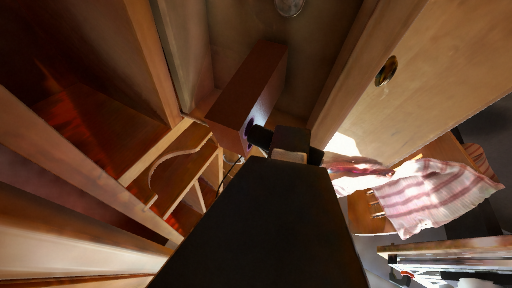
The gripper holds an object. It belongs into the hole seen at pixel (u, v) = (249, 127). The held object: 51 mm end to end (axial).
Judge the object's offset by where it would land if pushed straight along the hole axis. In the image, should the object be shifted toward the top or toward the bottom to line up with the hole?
Toward the top
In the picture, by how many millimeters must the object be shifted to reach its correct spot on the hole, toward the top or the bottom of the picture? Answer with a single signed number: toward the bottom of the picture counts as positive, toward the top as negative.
-3.3 mm
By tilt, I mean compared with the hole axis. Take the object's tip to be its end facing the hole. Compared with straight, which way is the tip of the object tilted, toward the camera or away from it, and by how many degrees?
Away from the camera, 6°
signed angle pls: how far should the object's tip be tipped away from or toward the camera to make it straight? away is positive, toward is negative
-6°
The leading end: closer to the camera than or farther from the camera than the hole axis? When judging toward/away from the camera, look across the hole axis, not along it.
closer
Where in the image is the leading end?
(251, 132)
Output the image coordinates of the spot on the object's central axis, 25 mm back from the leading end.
(284, 145)
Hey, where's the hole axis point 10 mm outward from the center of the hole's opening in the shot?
(261, 131)
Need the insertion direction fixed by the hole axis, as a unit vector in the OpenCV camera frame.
[-0.90, -0.36, 0.24]
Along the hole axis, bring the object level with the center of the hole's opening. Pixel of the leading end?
(244, 130)
